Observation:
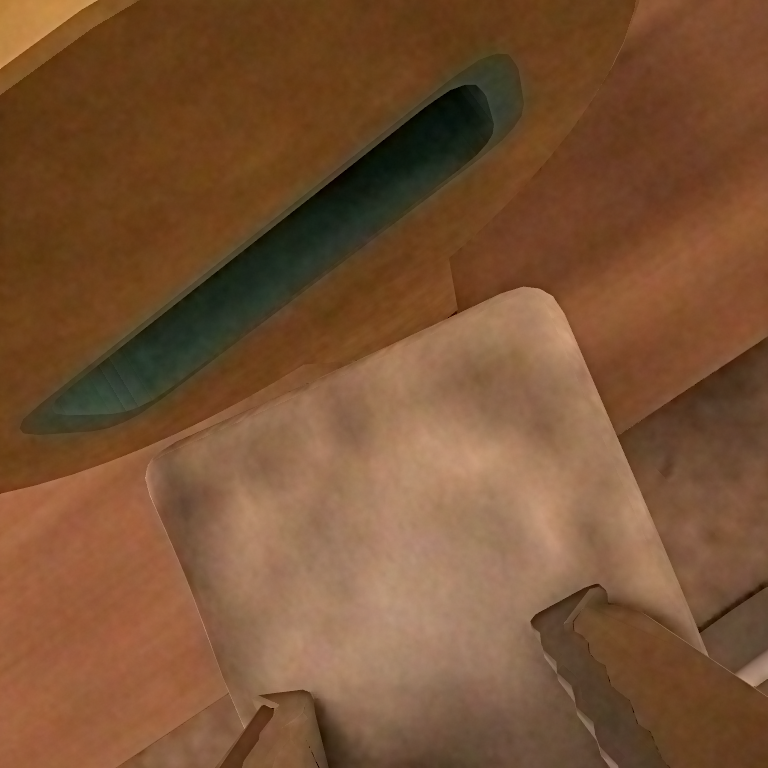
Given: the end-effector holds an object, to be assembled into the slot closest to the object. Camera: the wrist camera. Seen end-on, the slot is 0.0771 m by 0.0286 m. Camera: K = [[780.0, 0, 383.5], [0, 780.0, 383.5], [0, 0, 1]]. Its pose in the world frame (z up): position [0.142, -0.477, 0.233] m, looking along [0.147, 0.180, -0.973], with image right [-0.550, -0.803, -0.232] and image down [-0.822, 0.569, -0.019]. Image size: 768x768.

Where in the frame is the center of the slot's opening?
(277, 270)
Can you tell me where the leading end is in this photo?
(339, 370)
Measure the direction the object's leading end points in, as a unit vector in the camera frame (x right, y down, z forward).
[-0.38, -0.92, 0.09]
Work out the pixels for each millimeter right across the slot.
6.7
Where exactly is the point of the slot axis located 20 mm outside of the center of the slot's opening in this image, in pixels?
(349, 380)
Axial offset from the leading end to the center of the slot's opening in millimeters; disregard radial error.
15.9 mm
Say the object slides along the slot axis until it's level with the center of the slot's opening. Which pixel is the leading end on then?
(287, 291)
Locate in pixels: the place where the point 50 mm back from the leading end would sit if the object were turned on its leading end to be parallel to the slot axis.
(518, 641)
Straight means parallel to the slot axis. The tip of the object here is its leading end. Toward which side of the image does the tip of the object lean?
Right
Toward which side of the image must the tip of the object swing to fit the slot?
Left
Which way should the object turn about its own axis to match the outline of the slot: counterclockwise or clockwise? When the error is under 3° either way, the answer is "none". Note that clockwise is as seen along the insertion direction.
none
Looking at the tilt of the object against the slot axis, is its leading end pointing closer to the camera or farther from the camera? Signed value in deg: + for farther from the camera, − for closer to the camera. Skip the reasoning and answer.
-4
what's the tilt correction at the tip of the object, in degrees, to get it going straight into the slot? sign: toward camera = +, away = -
-4°
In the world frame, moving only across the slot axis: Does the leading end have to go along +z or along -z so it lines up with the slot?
+z
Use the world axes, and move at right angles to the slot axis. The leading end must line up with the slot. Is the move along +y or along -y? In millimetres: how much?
-y, 2.8 mm
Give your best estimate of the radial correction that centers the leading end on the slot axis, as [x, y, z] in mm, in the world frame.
[0.0, -2.8, 10.5]
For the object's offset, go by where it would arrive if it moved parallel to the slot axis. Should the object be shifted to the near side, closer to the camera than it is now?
Yes
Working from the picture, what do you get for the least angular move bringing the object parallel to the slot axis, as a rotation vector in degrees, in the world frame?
[0, 1, 11]
